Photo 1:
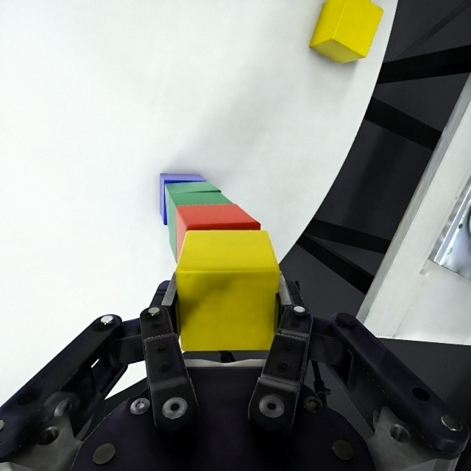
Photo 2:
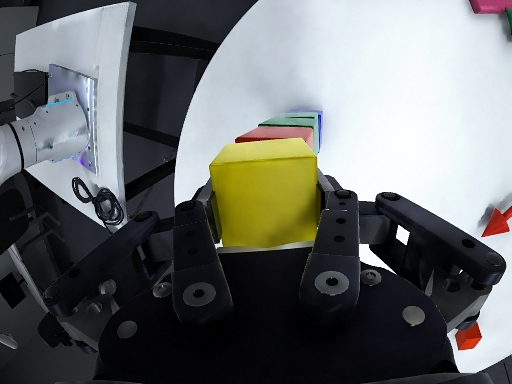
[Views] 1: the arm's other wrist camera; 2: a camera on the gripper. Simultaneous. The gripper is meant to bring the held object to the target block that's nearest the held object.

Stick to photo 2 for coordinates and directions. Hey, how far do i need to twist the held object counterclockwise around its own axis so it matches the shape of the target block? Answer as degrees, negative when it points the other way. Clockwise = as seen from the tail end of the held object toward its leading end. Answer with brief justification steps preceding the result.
Across its leading end, its midline runs from (229, 180) to (304, 174)
Matched to the target block, that would run from (229, 178) to (304, 176)
So it's rolled about 3° counterclockwise
=> -3

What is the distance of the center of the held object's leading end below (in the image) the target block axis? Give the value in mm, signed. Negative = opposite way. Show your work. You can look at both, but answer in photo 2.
Leading end at (266, 177), target block at (269, 172)
Gap along the axis ≈ 9.1 mm
Pushed straight on, it lands at (270, 172)
Its miss has a component of 0.3 px up in the image
Scale that way ≈ 1.34 px/mm
Offset = 0.3 / 1.34 = 0.2 mm
=> -0.2

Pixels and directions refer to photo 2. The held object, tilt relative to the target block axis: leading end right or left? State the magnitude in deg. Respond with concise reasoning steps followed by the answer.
Leading end at (266, 177)
50 mm back along its center line: (268, 211)
If it were straight, that would be at (238, 213)
The difference has a component of 29.2 px right
At about 2.0 px/mm, that's 29.2 / 2.0 = 14.6 mm
Its tail end leans asin(14.6 / 50) = 17° that way, so its leading end points left
=> 17° left

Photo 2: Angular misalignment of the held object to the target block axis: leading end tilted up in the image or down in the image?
down
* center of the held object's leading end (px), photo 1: (227, 265)
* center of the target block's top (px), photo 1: (224, 259)
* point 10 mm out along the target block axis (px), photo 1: (229, 266)
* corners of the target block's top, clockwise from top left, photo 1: (187, 226), (262, 223), (256, 288), (187, 296)
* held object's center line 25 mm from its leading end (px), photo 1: (227, 286)
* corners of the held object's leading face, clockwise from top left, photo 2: (224, 144), (302, 137), (305, 207), (234, 213)
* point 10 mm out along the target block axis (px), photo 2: (265, 177)
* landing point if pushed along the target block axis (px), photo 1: (223, 260)

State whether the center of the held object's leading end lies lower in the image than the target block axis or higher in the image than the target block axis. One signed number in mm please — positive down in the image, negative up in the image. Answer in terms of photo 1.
0.1

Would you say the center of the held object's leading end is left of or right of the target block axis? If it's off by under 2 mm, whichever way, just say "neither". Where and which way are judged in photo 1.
neither
